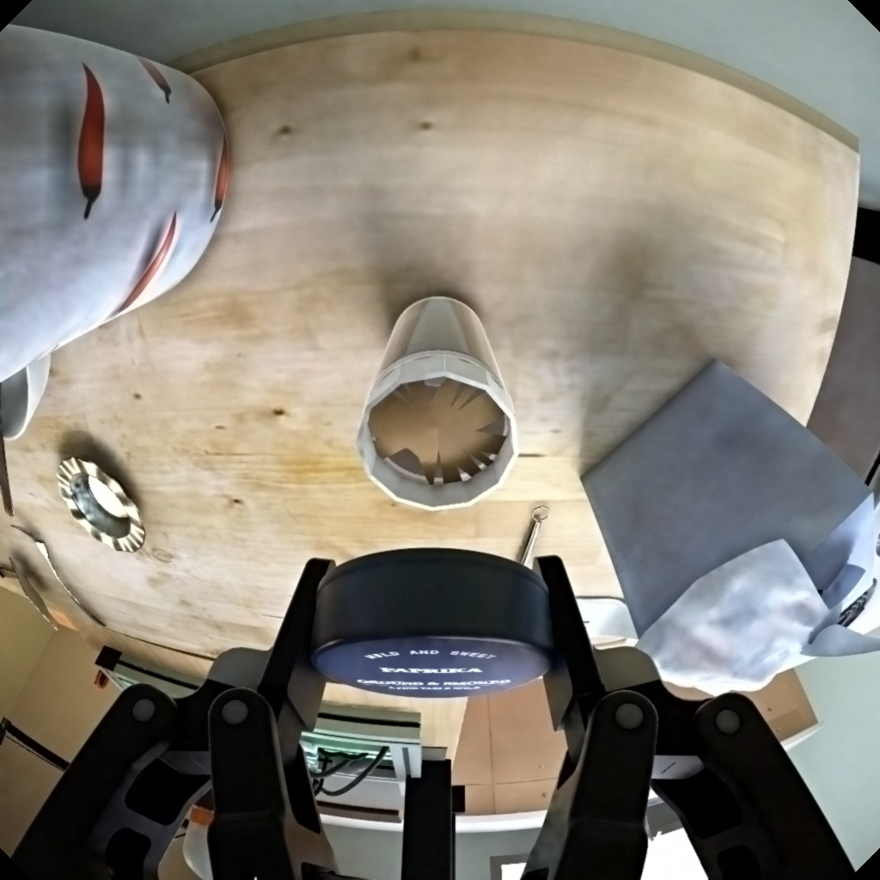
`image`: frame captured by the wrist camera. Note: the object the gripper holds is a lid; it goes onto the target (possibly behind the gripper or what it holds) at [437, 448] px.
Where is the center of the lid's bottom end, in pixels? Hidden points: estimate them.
(432, 607)
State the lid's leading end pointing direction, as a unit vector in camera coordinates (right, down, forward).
[0.00, -0.68, 0.74]
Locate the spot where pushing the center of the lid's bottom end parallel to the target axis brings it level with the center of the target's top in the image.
(435, 493)
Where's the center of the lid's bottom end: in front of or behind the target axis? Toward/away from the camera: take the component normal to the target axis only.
behind
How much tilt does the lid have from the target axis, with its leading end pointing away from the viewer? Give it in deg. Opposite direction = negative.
-11.2
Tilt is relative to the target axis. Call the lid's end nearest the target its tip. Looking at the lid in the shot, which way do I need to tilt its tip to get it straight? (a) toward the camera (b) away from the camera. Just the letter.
b
